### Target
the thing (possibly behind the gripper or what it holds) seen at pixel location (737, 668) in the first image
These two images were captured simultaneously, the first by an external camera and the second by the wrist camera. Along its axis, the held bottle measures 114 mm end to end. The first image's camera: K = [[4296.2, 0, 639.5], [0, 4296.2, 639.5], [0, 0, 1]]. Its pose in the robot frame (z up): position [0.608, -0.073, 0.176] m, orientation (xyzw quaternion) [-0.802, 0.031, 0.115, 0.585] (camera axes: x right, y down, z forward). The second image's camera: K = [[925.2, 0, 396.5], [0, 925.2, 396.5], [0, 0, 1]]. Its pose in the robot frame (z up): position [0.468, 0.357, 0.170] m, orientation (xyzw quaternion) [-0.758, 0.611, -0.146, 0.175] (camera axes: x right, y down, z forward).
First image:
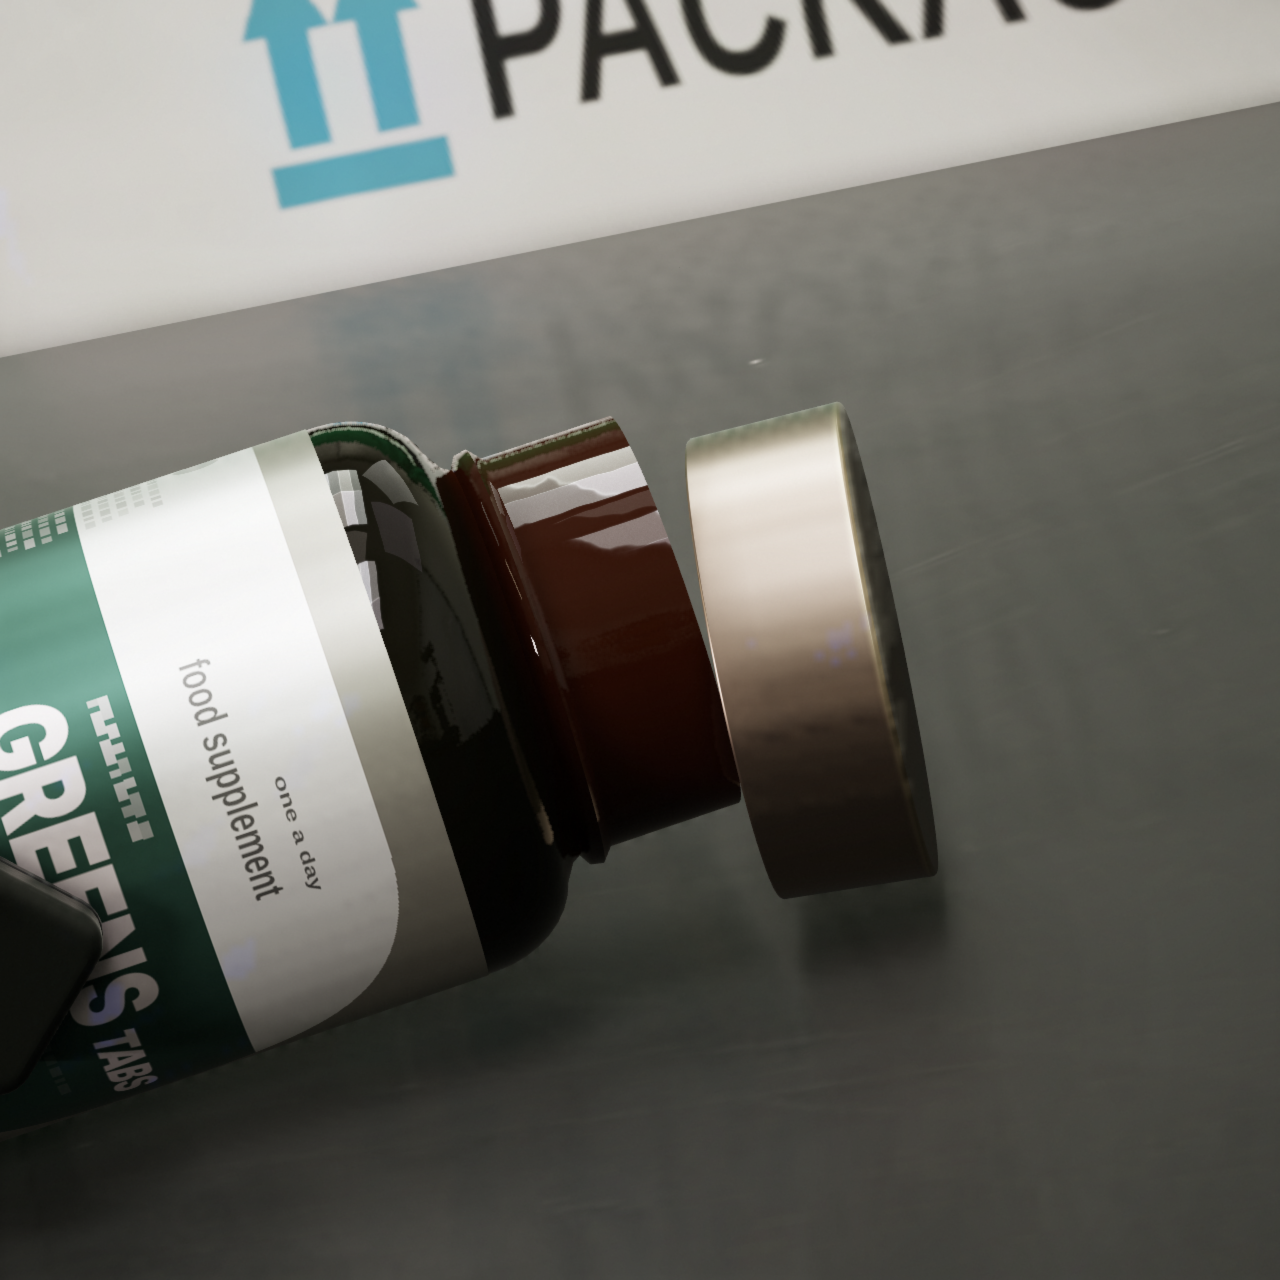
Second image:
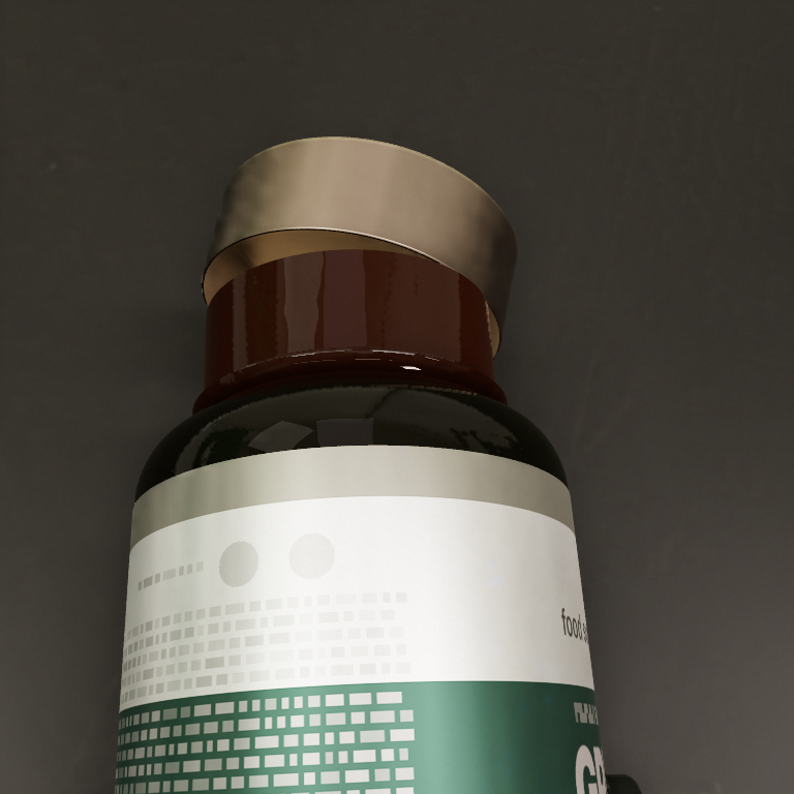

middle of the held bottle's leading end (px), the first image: [673, 609]
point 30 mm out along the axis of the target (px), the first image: [477, 721]
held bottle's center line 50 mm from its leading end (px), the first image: [244, 753]
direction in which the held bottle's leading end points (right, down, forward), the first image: [0.94, -0.32, 0.08]
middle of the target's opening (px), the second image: [350, 321]
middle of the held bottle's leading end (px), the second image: [348, 324]
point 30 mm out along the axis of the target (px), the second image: [314, 481]
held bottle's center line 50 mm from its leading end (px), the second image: [357, 639]
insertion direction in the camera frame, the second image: [0.17, -0.88, 0.44]
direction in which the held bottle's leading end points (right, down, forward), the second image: [-0.05, -0.92, 0.39]
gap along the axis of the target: 5 mm
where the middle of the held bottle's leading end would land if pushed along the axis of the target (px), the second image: [354, 296]
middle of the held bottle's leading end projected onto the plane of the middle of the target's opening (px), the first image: [720, 600]
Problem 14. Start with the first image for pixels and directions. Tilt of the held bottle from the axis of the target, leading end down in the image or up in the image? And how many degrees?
up, 7°
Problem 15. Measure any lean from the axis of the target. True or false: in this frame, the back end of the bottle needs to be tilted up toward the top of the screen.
True
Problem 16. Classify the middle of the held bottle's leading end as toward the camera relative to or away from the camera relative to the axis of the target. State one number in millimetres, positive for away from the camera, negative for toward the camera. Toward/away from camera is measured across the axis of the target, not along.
-3
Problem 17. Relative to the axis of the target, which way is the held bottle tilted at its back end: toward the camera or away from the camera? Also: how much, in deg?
toward, 11°
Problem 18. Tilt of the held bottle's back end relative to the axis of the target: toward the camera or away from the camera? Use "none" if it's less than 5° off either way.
toward
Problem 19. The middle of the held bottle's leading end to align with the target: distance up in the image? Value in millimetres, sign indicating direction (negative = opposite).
-8
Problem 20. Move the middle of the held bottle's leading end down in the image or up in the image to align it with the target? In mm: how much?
down, 8 mm
